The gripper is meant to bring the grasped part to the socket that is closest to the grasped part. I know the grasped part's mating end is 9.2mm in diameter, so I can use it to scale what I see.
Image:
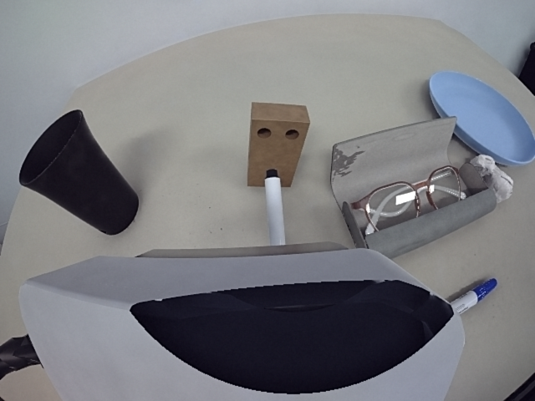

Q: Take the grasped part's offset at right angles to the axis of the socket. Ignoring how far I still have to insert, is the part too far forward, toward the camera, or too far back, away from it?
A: It's too far forward.
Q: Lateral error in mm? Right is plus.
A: 3 mm
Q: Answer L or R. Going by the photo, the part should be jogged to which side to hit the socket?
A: L
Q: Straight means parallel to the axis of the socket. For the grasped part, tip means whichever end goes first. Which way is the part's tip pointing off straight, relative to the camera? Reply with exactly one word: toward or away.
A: toward
